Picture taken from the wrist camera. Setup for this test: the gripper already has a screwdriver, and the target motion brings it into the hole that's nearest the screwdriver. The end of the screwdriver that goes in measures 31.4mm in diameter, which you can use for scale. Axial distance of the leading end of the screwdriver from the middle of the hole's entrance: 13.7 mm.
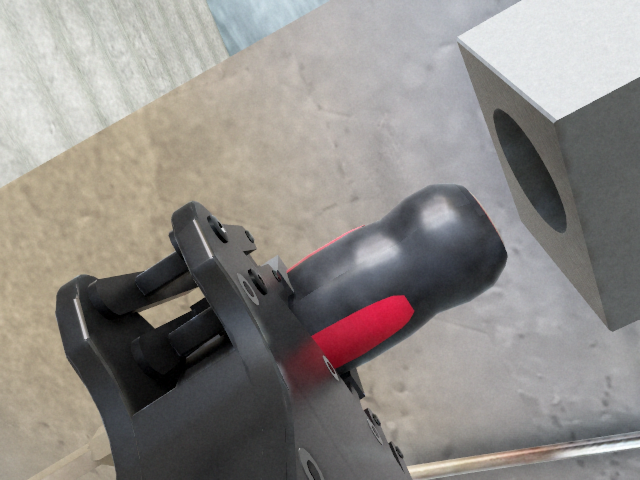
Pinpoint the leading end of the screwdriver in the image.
[486, 219]
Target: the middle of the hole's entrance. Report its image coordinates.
[528, 171]
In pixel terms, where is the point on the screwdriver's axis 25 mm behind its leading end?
[401, 270]
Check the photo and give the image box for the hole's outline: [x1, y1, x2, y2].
[493, 108, 566, 232]
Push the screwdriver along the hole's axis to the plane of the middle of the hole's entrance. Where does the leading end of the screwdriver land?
[537, 193]
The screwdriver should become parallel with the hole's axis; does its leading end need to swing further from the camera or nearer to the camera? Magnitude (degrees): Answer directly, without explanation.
Nearer, 1.3°
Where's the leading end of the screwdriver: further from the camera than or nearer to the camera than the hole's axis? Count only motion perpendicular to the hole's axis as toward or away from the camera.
Further
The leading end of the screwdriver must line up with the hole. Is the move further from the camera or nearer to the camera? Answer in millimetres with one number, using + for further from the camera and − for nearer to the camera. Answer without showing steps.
-3.2
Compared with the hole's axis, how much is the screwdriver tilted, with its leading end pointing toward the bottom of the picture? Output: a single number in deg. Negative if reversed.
-3.9
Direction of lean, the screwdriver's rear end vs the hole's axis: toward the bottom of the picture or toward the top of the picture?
Down
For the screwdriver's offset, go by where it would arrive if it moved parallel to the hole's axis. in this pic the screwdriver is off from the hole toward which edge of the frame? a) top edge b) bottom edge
b
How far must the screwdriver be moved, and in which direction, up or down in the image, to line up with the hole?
5.8 mm up
